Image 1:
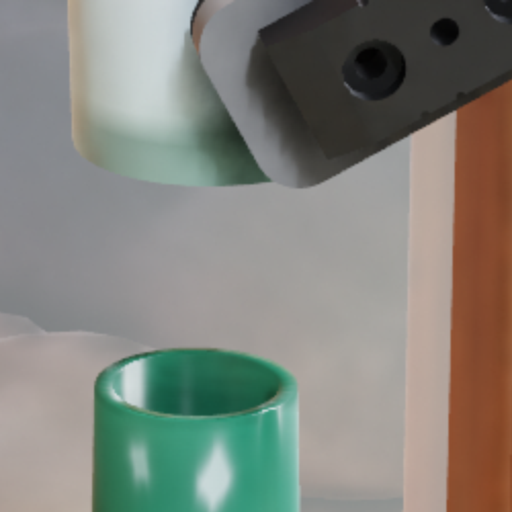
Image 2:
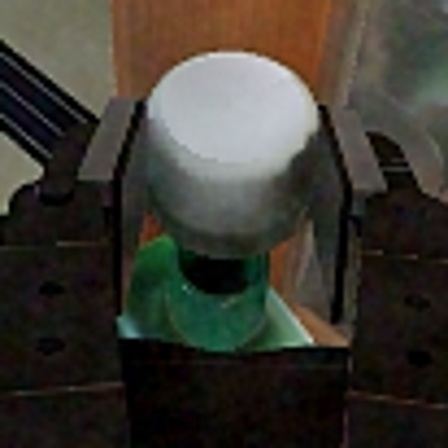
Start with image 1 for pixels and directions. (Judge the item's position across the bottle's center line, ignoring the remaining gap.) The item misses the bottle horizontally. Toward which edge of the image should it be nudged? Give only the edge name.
left
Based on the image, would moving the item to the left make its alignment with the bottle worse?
No
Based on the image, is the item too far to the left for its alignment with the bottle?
No
